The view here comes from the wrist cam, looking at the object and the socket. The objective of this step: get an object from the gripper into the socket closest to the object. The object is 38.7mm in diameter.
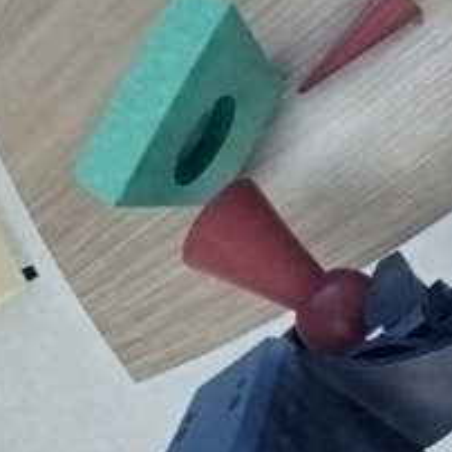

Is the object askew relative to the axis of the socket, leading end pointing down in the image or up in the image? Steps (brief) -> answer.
Leading end at (216,220)
50 mm back along its center line: (333,304)
If it were straight, that would be at (339,295)
The difference has a component of 9.5 px down in the image
At about 2.99 px/mm, that's 9.5 / 2.99 = 3.2 mm
Its rear end leans asin(3.2 / 50) = 4° that way, so its leading end points up in the image
=> up
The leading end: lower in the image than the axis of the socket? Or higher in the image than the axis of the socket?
lower
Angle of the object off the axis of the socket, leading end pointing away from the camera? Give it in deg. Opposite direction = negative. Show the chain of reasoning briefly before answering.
If it were straight, the object would be seen about 77° from end-on
It's seen about 70° from end-on
Its rear end leans 77 - 70 = 7° closer to the camera, so its leading end points farther from the camera
=> 7
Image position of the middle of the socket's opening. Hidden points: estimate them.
(206,141)
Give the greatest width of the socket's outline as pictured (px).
105 px
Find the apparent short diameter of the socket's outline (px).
35 px
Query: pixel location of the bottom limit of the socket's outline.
(178,185)
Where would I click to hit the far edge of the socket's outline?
(218,152)
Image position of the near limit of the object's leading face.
(196,212)
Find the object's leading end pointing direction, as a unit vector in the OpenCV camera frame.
[-0.77, -0.48, 0.42]
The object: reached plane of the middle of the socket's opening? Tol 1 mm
no
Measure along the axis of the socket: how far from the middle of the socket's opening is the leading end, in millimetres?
21.4 mm
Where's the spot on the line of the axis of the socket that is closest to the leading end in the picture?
(253,169)
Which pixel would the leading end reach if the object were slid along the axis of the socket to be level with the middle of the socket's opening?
(168,189)
